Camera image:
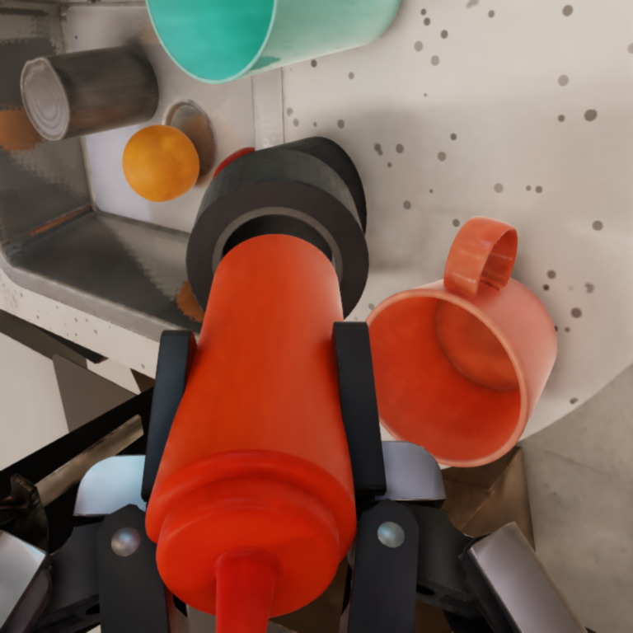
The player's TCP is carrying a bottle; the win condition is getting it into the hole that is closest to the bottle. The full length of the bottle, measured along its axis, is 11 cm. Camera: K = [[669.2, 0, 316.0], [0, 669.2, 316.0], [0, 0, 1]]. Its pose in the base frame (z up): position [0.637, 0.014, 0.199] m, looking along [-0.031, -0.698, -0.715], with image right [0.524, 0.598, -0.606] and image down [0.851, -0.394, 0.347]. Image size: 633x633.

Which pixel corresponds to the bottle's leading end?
[276, 287]
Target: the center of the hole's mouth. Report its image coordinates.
[277, 268]
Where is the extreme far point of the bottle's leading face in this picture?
[275, 339]
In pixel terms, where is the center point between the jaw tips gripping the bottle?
[265, 348]
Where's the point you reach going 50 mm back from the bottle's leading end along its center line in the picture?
[281, 404]
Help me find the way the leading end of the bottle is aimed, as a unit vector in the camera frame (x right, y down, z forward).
[-0.07, -0.53, 0.84]
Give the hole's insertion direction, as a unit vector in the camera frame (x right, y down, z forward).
[-0.05, -0.47, 0.88]
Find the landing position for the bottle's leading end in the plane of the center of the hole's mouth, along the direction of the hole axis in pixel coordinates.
[276, 251]
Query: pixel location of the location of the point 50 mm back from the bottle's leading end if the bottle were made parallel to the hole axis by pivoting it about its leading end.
[274, 392]
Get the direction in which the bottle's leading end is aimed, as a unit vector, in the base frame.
[-0.52, -0.42, -0.74]
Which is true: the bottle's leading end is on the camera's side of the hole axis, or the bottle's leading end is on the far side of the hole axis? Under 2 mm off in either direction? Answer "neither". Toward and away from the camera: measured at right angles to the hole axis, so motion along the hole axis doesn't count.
camera's side
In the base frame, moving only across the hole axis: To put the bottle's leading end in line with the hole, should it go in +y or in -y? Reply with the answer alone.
-y
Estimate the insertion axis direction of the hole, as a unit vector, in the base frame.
[-0.45, -0.45, -0.77]
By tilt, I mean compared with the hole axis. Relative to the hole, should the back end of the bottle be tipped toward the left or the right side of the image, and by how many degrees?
Toward the left side, 2 degrees
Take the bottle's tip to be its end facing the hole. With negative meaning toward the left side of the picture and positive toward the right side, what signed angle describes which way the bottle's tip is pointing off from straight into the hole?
-2°
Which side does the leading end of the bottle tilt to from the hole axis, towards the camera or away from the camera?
towards
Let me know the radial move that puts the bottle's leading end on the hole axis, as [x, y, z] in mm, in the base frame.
[4.4, -3.9, -0.3]
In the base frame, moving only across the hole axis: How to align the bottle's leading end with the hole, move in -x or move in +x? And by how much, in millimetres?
+x, 4.4 mm
